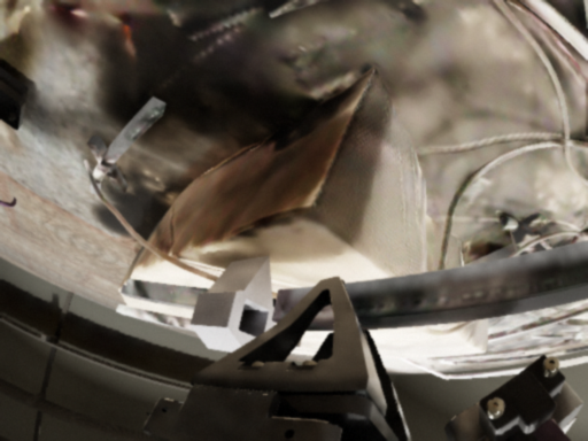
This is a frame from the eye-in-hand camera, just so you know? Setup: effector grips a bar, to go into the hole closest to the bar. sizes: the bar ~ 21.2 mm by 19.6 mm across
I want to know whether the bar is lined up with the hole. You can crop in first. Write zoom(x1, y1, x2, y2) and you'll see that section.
zoom(170, 200, 380, 410)
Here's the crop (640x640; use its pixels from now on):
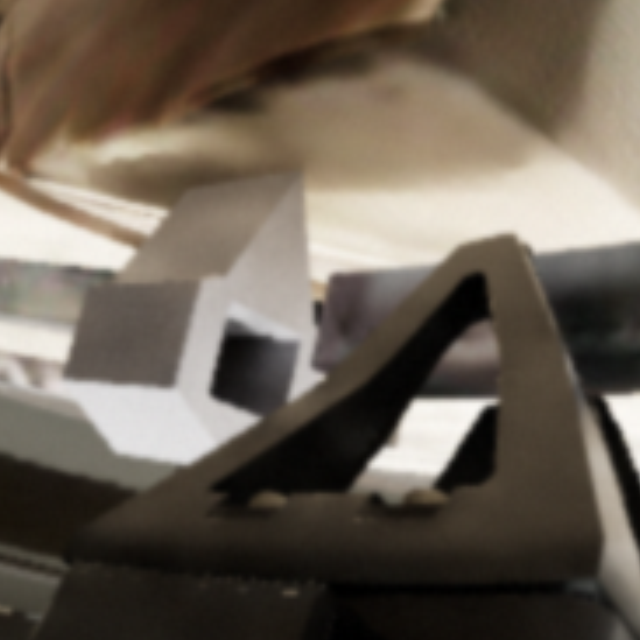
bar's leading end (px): (353,337)
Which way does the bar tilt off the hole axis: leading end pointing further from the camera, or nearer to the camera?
nearer
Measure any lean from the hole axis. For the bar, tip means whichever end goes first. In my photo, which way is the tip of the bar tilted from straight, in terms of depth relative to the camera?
Toward the camera
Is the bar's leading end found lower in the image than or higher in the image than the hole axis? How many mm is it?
higher, 5 mm
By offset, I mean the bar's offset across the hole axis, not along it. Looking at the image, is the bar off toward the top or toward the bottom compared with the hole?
It's off toward the top of the image.
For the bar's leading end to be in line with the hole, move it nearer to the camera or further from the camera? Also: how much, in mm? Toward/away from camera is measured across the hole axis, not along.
further, 4 mm
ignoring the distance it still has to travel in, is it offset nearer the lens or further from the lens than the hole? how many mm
nearer the lens, 4 mm
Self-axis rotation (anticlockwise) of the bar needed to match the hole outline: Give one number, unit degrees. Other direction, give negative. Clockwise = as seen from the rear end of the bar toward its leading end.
1
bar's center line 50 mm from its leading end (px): (598,323)
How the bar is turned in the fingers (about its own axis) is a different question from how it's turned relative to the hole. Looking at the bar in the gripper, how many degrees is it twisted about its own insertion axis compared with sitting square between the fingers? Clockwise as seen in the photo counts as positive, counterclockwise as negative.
-21°
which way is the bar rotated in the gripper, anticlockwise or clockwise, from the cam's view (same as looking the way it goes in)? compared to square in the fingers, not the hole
anticlockwise
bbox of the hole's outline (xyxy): [207, 299, 302, 426]
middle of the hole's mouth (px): (257,364)
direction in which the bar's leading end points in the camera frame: [-0.82, 0.19, 0.54]
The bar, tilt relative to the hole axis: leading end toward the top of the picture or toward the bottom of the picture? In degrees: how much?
0°
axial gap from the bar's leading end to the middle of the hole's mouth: 30 mm
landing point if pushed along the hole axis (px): (242,339)
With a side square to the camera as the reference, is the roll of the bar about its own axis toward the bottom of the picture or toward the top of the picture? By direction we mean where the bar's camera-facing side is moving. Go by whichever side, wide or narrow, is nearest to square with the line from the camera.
up
